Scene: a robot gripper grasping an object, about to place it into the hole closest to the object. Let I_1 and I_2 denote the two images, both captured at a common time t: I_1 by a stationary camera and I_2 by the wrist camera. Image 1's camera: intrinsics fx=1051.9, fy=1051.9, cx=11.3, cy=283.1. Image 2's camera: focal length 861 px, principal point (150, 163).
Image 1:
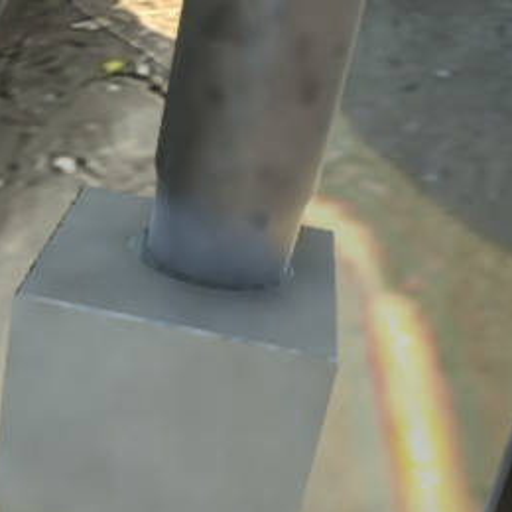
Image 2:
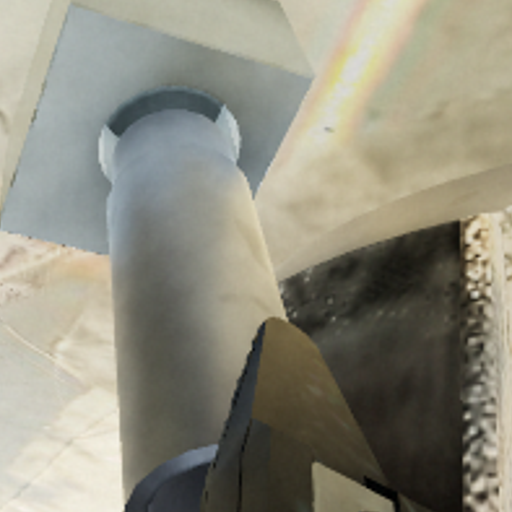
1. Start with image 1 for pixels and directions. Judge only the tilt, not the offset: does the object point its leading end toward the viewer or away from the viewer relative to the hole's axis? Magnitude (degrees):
1.1 degrees away

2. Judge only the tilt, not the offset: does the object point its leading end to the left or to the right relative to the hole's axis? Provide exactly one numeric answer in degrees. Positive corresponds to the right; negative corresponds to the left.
-0.9

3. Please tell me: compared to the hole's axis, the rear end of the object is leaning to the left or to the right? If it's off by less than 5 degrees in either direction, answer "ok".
ok

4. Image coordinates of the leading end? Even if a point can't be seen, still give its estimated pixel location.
(217, 252)

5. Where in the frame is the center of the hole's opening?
(211, 254)

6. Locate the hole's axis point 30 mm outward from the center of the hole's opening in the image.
(244, 86)

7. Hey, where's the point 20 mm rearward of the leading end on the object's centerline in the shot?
(241, 142)

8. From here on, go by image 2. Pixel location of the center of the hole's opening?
(169, 148)

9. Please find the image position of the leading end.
(171, 160)

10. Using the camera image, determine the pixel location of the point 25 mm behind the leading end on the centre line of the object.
(185, 240)

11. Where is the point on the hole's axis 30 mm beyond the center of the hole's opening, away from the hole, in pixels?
(184, 242)

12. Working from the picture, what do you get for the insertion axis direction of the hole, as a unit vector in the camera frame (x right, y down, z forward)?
[-0.07, -0.55, 0.84]

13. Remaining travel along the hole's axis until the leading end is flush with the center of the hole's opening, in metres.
0.0013 m

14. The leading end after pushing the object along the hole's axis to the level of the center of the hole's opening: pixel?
(171, 157)

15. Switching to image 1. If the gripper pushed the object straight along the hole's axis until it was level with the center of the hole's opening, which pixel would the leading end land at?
(216, 259)

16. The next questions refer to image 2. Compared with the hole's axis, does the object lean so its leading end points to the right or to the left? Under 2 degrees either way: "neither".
neither
